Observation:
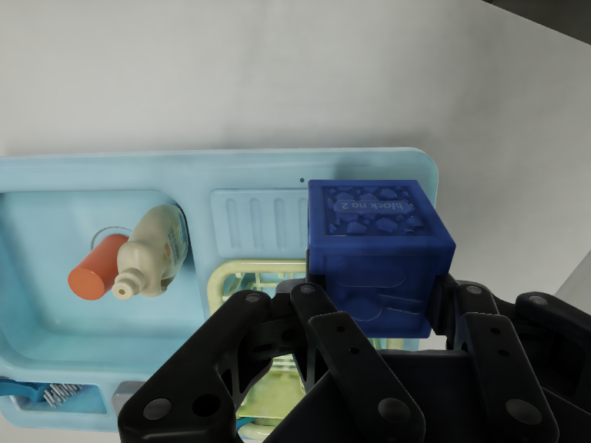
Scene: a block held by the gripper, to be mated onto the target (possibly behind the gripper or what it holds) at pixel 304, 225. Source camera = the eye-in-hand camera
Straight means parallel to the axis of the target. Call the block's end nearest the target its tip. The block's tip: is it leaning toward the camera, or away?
toward
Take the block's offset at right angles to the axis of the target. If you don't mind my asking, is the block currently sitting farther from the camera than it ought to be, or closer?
closer
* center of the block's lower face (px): (358, 223)
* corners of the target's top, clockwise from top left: (207, 189), (404, 186), (399, 260), (217, 259)
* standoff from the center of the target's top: 39 mm
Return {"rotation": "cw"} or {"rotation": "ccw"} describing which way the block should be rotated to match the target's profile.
{"rotation": "ccw"}
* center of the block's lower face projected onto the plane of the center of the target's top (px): (353, 199)
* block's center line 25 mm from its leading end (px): (365, 252)
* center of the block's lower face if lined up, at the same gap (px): (300, 253)
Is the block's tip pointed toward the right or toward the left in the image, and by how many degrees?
Toward the left, 4°
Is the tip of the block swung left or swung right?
It's swung left.
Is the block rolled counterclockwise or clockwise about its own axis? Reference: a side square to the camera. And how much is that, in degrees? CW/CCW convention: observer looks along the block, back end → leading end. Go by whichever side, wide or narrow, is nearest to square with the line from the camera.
16° clockwise
